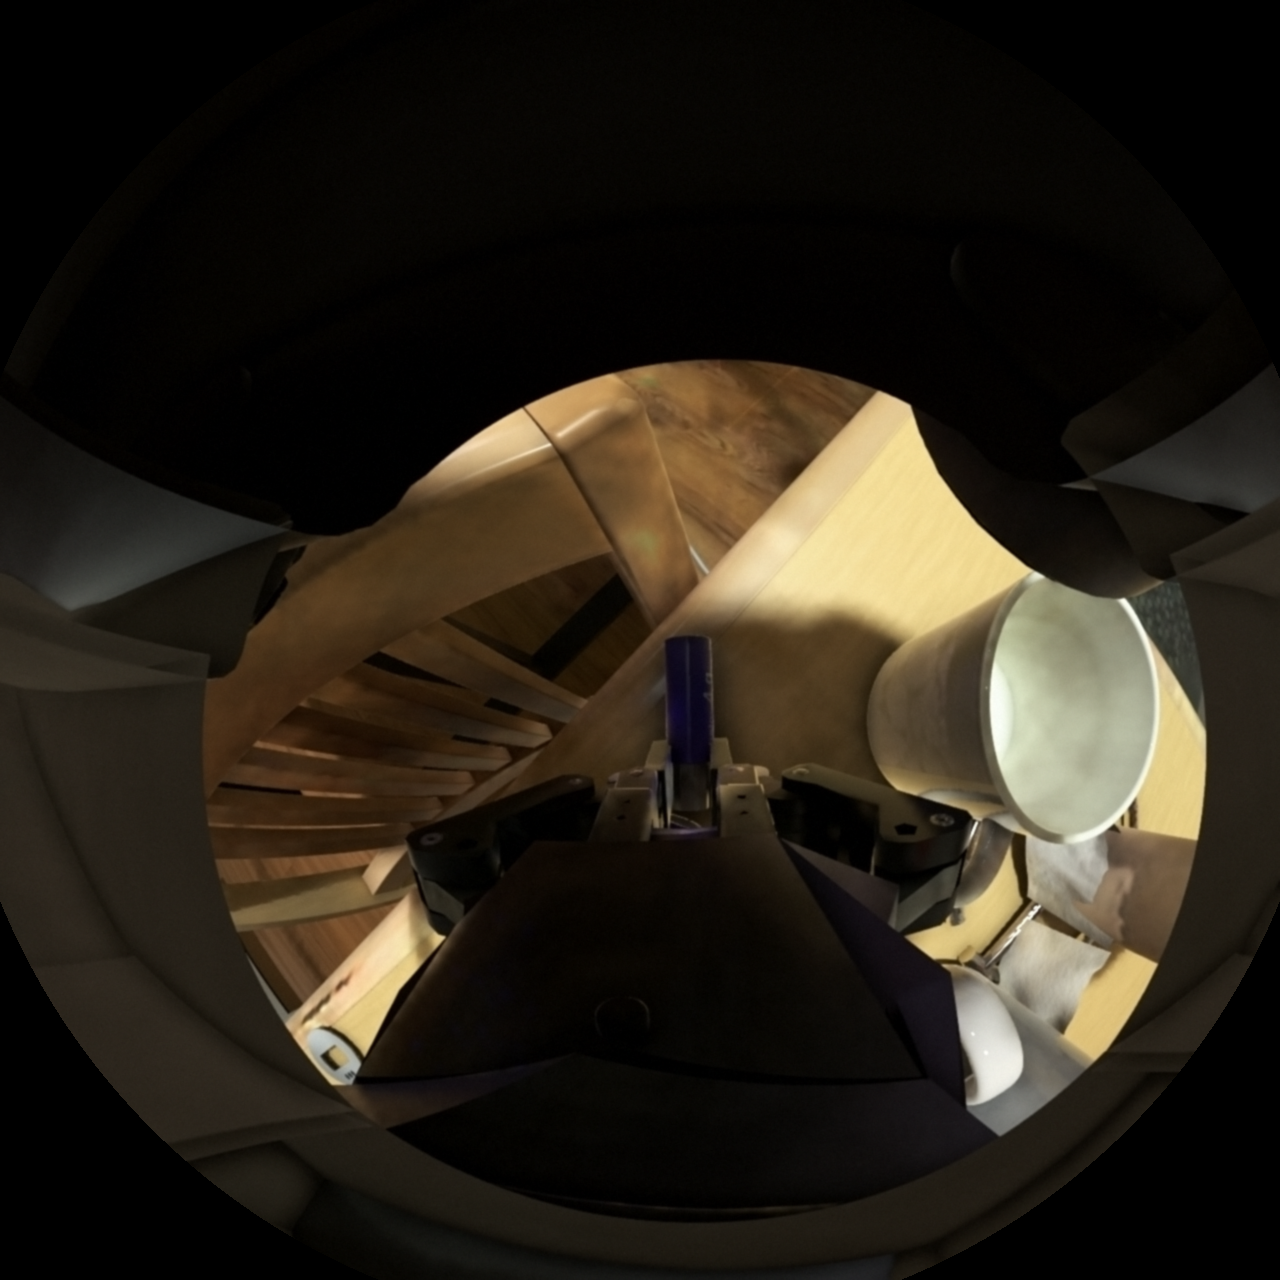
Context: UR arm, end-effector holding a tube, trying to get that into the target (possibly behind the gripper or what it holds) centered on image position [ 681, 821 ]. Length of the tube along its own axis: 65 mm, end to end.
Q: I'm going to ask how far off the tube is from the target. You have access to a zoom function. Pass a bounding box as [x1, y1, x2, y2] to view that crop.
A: [600, 660, 830, 890]
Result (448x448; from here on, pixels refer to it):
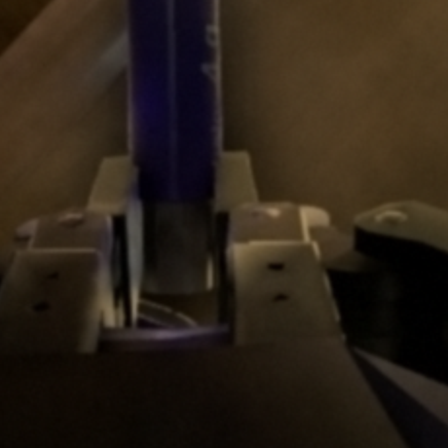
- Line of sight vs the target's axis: 78.9 degrees
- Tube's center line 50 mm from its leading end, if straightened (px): (264, 48)

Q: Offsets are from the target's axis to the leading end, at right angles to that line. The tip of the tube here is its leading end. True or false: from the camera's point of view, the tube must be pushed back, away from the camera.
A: True
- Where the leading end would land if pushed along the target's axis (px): (164, 322)
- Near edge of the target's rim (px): (155, 321)

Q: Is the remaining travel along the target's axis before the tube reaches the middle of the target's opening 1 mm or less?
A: No
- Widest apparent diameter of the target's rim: 74 px
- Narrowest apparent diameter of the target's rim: 14 px
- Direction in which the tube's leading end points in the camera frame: [0.01, 0.98, -0.19]
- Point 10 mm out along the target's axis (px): (175, 268)
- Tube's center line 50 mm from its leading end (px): (174, 34)
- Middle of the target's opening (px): (158, 314)

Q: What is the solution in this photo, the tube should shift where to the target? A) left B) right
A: A

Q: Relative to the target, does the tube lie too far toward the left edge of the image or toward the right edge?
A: It lies too far toward the right edge.

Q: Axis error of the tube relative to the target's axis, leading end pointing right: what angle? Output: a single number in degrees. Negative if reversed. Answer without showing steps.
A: 20.8
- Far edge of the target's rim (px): (160, 307)
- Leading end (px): (177, 288)
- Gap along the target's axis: 7.3 mm
